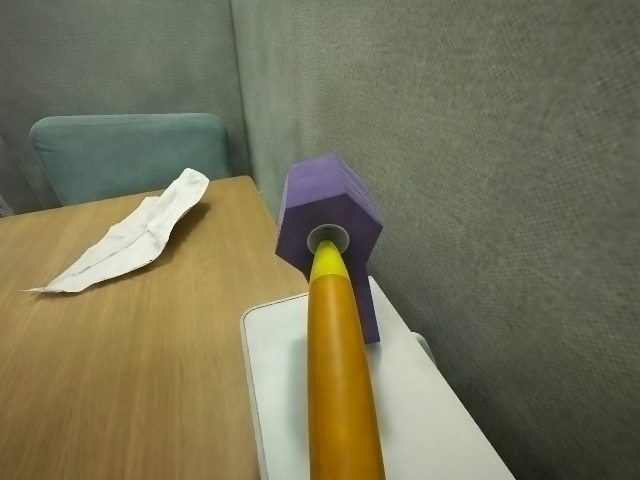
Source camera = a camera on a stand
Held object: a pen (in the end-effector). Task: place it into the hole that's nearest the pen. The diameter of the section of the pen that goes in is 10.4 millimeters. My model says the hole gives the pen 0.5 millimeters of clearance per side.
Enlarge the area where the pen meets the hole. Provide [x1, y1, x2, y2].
[240, 190, 430, 380]
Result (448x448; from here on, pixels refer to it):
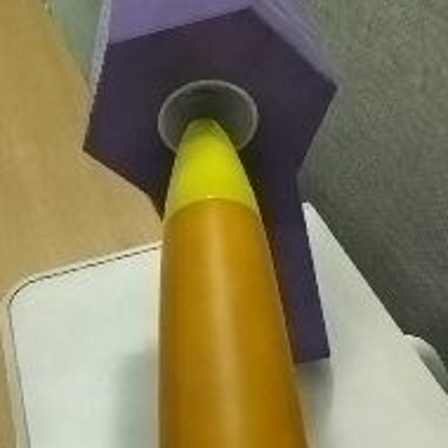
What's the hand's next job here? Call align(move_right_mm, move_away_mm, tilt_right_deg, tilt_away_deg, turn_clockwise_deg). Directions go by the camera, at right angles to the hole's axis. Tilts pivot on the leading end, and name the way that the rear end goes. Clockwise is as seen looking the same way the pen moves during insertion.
align(0.7, -0.5, 1, -5, 0)
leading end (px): [203, 130]
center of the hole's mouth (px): [208, 122]
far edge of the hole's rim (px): [212, 156]
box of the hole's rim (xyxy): [162, 84, 252, 156]
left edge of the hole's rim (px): [163, 127]
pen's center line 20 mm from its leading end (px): [216, 261]
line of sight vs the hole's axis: 37 degrees
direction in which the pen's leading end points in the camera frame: [-0.05, -0.66, 0.75]
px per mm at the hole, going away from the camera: 6.4
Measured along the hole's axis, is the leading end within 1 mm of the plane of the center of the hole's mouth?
yes
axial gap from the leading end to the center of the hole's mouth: 1 mm
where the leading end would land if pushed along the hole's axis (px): [203, 126]
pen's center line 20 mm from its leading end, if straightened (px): [217, 249]
